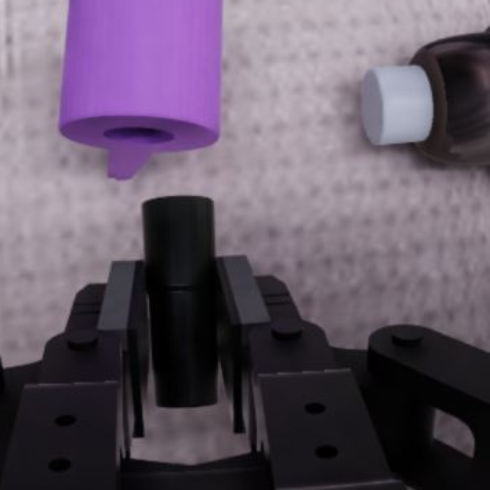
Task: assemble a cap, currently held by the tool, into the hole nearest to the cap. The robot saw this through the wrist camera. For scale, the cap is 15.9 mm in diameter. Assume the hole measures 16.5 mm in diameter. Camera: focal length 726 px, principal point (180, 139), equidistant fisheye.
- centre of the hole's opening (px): (139, 135)
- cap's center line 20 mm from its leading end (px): (181, 294)
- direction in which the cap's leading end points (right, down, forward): [-0.05, -0.96, 0.28]
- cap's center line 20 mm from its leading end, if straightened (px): (174, 294)
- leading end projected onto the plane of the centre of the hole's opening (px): (180, 130)

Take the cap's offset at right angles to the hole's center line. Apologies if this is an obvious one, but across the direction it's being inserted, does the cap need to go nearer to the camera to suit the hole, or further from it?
further

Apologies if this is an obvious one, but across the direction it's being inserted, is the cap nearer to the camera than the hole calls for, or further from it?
nearer

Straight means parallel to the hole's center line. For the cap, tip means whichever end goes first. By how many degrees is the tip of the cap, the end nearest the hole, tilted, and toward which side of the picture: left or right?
4.7° to the left

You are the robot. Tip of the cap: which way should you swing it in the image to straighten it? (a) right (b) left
a

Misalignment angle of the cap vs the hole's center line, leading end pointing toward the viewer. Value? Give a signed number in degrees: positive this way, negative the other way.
-3.4

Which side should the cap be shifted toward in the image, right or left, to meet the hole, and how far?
Left, 9 mm
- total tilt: 5.8 degrees
